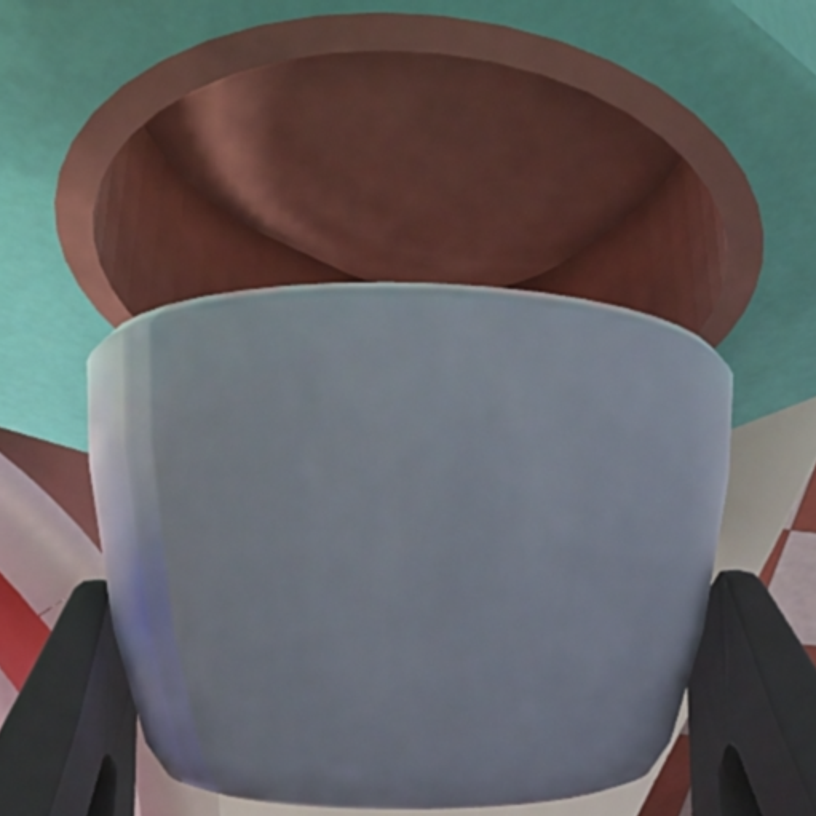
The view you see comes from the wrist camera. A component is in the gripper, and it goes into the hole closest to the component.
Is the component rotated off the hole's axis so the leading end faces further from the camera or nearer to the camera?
Nearer
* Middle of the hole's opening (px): [411, 301]
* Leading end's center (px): [412, 378]
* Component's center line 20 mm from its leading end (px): [411, 575]
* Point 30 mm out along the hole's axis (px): [409, 573]
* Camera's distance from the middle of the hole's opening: 12.1 cm
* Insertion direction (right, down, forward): [0.01, -0.93, 0.37]
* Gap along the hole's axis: 9.4 mm
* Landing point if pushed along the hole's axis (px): [413, 297]
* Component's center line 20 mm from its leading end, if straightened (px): [411, 565]
